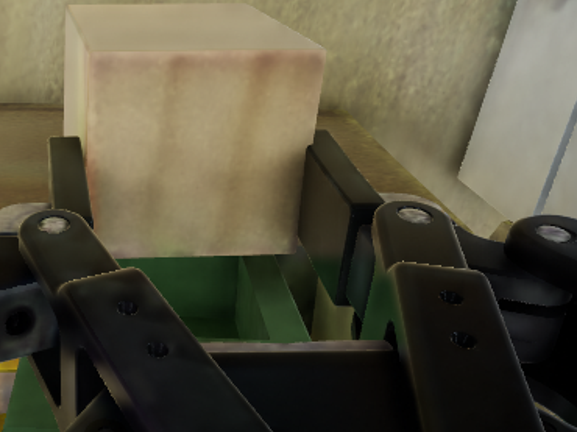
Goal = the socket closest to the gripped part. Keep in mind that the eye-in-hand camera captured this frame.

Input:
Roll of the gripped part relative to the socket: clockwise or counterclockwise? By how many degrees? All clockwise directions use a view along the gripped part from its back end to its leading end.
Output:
9° counterclockwise
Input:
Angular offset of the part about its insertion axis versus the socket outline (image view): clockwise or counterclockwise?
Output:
counterclockwise
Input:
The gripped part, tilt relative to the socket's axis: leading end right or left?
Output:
left
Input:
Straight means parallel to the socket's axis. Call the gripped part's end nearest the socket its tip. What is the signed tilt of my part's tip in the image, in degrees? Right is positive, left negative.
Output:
-2°
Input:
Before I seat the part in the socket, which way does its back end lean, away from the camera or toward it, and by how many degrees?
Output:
Toward the camera, by 3 degrees.
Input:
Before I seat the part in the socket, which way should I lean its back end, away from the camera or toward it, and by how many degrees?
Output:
Away from the camera, by 3 degrees.
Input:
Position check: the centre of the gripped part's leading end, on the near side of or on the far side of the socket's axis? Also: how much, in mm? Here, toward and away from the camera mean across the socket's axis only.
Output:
11.7 mm to the near side
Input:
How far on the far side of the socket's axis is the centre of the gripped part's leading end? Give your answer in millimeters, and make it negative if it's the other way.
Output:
-11.7
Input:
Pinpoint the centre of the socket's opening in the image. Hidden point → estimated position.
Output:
(163, 286)
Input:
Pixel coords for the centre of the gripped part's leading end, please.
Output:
(166, 208)
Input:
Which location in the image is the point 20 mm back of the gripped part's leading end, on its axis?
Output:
(171, 132)
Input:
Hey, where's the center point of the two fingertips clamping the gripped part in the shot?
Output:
(184, 166)
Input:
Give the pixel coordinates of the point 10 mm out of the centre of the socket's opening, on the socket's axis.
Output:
(164, 253)
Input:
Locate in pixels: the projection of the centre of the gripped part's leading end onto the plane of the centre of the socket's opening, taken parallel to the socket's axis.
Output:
(161, 306)
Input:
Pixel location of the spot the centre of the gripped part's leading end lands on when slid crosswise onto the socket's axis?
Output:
(167, 192)
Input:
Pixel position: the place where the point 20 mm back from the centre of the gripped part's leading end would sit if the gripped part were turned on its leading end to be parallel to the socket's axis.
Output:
(169, 131)
